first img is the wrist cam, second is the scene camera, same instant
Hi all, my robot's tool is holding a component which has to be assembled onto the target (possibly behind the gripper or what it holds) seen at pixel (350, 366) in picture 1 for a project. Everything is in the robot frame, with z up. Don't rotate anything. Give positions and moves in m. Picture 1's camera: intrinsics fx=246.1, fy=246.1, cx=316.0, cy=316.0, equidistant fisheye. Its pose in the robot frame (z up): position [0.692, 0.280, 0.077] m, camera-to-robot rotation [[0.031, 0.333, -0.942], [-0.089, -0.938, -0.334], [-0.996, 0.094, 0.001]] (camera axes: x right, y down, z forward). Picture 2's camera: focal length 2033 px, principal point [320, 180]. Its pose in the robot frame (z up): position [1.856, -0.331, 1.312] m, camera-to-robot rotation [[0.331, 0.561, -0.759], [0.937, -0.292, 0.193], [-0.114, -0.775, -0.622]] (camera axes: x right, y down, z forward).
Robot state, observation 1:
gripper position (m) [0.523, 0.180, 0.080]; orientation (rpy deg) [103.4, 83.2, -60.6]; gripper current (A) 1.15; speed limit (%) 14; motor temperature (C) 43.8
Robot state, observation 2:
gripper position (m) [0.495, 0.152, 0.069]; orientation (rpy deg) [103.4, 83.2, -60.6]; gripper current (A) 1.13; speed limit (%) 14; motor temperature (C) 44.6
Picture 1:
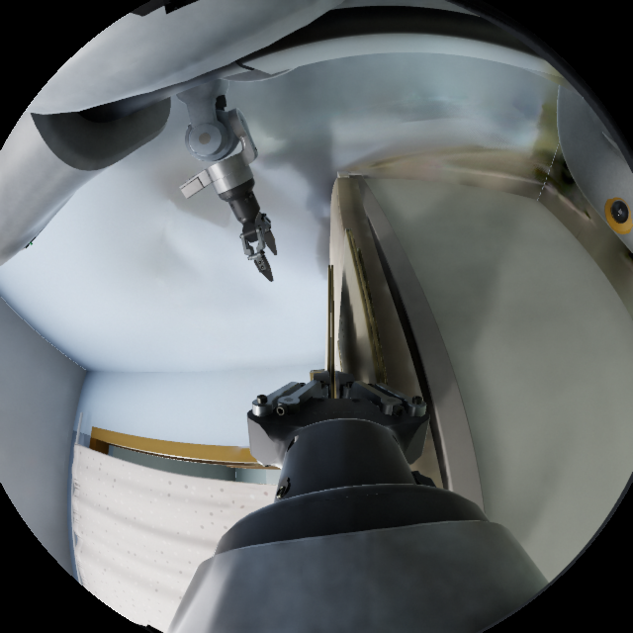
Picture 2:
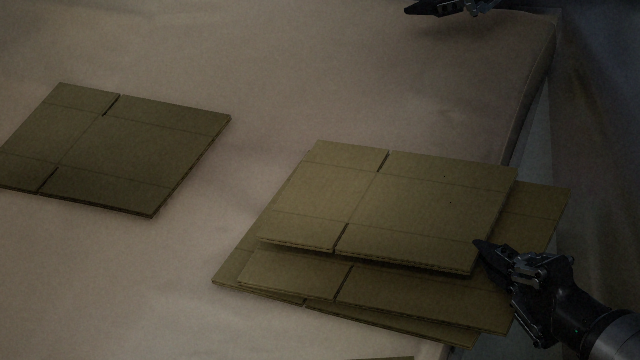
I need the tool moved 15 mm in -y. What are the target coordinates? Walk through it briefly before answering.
Now at [0.495, 0.152, 0.069]
Move by [0.000, -0.015, 0.000]
x: 0.495 + 0.000 = 0.495
y: 0.152 - 0.015 = 0.137
z: 0.069 + 0.000 = 0.069
=> [0.495, 0.137, 0.069]
